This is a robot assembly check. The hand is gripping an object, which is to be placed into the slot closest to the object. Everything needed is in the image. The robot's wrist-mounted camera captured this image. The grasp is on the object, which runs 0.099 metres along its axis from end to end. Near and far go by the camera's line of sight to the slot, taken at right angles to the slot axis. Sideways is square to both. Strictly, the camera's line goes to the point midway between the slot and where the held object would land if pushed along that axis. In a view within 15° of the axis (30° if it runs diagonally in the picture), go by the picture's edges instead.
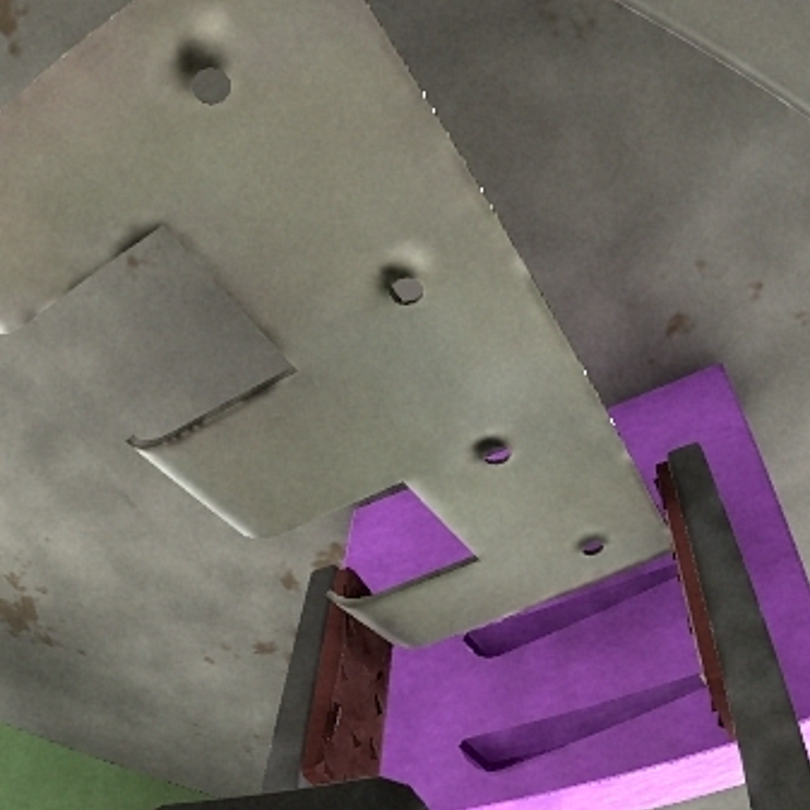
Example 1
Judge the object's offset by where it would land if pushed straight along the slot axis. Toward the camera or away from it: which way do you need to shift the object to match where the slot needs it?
Toward

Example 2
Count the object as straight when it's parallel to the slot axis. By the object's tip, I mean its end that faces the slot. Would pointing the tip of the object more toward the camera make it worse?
No

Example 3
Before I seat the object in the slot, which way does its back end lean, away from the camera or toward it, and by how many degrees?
Toward the camera, by 11.5 degrees.

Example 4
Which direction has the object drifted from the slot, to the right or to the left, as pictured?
It has drifted to the right.

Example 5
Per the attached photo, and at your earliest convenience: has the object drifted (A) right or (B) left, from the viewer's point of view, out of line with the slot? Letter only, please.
A

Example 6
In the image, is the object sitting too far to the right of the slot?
Yes
